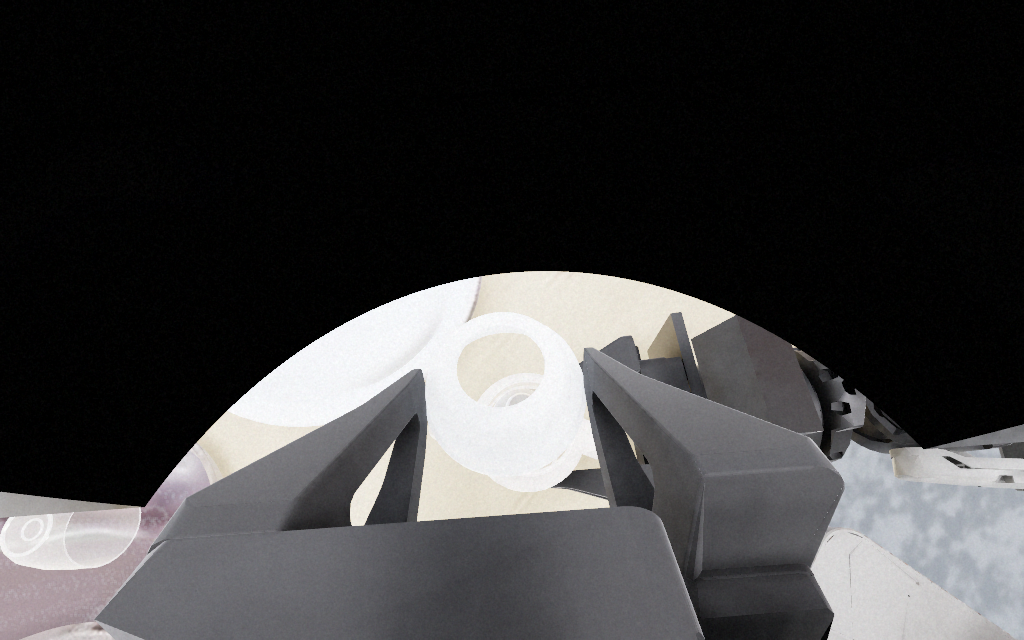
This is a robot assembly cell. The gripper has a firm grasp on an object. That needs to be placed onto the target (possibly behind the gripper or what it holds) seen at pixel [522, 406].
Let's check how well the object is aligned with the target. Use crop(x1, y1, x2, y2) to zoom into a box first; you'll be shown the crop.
crop(350, 310, 630, 590)
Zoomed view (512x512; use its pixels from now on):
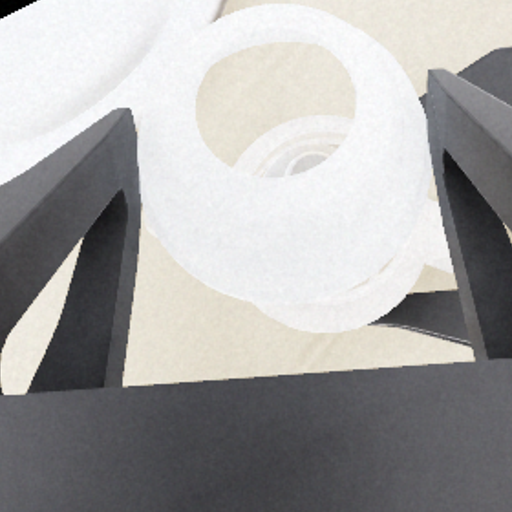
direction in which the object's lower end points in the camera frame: [0.05, 0.51, 0.86]

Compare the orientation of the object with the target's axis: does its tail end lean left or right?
left

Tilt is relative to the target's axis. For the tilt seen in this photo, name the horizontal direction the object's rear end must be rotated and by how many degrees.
Right, 2°
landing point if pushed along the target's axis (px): [287, 174]
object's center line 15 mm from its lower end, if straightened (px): [281, 134]

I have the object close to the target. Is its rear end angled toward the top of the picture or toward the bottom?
Top

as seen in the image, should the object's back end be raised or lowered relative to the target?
it should be lowered.

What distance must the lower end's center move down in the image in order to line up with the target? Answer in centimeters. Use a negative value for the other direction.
0.05

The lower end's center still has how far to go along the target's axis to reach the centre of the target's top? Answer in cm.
Unclear when looking along the axis: about 0.40 to 2.20 cm. A side view would settle it.
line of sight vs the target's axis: 11 degrees
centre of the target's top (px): [314, 177]
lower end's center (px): [284, 155]
